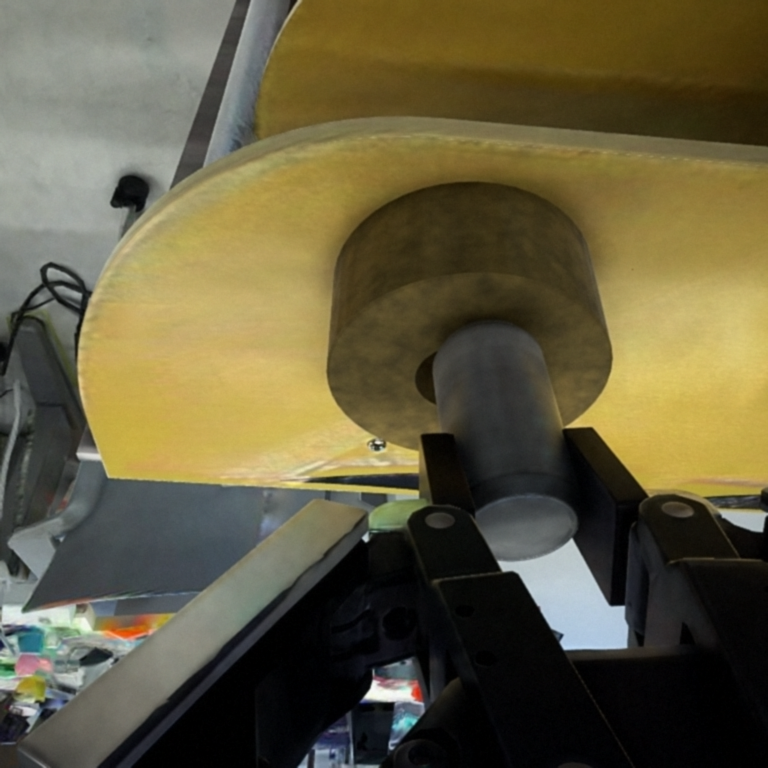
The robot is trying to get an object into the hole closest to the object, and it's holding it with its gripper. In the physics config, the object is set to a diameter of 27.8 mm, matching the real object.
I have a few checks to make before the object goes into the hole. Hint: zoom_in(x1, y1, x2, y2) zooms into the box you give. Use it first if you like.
zoom_in(230, 240, 650, 660)
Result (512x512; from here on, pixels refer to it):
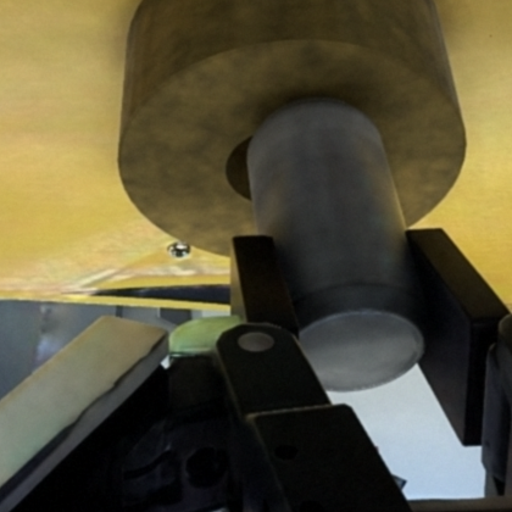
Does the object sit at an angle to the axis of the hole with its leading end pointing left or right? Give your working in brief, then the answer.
Leading end at (311, 141)
50 mm back along its center line: (350, 334)
If it were straight, that would be at (331, 355)
The difference has a component of 19.7 px right
At about 5.82 px/mm, that's 19.7 / 5.82 = 3.4 mm
Its rear end leans asin(3.4 / 50) = 4° that way, so its leading end points left
Answer: left
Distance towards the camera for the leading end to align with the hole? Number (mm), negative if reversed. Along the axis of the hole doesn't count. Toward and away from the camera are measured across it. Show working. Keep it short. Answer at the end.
Leading end at (311, 141), hole at (289, 169)
Gap along the axis ≈ 2.9 mm
Pushed straight in, it lands at (310, 130)
Its miss has a component of 36.5 px towards the camera
Scale that way ≈ 2.96 px/mm
Offset = 36.5 / 2.96 = 12.3 mm
Answer: -12.3
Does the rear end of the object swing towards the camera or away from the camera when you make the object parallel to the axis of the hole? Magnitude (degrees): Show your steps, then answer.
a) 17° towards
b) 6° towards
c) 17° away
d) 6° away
If it were straight, the object would be seen about 49° from end-on
It's seen about 43° from end-on
Its rear end leans 49 - 43 = 6° towards the camera, so its leading end points away from the camera
Answer: d
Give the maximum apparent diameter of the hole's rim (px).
129 px
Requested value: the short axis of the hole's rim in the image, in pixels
81 px
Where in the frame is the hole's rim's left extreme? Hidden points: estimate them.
(225, 174)
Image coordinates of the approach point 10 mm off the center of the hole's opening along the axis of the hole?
(292, 204)
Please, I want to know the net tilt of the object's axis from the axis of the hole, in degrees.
8°
